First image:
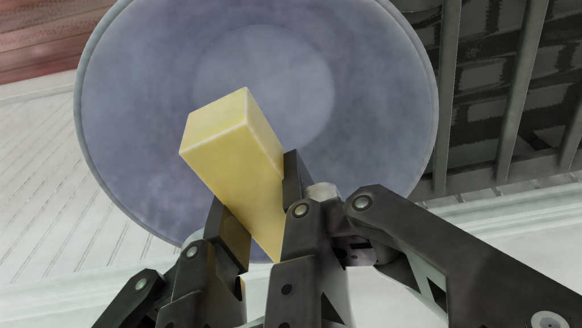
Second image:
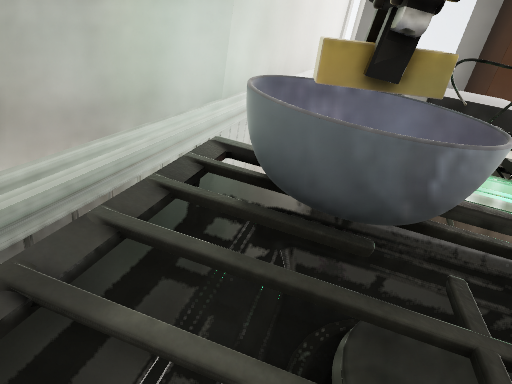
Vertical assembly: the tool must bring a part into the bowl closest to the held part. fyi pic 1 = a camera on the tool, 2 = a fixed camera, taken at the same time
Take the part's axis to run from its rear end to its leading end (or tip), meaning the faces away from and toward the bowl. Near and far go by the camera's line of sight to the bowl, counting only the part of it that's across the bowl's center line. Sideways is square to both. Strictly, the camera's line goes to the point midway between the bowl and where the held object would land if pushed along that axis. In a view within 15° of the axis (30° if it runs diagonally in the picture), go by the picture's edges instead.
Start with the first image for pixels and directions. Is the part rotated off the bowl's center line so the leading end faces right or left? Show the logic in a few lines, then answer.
Leading end at (264, 168)
20 mm back along its center line: (266, 199)
If it were straight, that would be at (263, 198)
The difference has a component of 2.8 px right
At about 2.39 px/mm, that's 2.8 / 2.39 = 1.2 mm
Its rear end leans asin(1.2 / 20) = 3° that way, so its leading end points left
So: Left
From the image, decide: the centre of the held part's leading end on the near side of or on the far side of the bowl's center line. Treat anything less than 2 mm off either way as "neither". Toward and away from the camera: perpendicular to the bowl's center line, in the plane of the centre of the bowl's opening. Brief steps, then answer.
The first image: leading end at (264, 168), bowl at (264, 155)
The second image: leading end at (373, 87), bowl at (369, 103)
Let g be the gap along the axis, d the offset away from the first image's camera, and s the offset to the right in the first image
s ≈ -0.1 mm
In the first image it looks 6.2 mm out along the axis: 0.58 g + 0.81 d = 6.2
In the second image it looks 10.0 mm out along the axis: 0.99 g + 0.03 d - 0.12 s = 10.0
Solving: g = 10.1 mm, d = 0.4 mm
So: neither
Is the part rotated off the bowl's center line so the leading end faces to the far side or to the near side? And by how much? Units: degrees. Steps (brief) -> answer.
Leading end at (264, 168)
20 mm back along its center line: (266, 199)
If it were straight, that would be at (263, 198)
The difference has a component of 0.9 px to the far side
At about 1.74 px/mm, that's 0.9 / 1.74 = 0.5 mm
Its rear end leans asin(0.5 / 20) = 1° that way, so its leading end points to the near side
So: Near side, 1°
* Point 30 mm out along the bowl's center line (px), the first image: (263, 197)
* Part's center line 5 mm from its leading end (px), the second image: (376, 80)
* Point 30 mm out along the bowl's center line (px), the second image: (384, 56)
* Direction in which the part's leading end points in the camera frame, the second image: [-0.11, 0.87, 0.48]
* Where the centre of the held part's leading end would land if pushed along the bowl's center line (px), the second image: (369, 102)
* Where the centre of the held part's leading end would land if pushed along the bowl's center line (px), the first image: (264, 156)
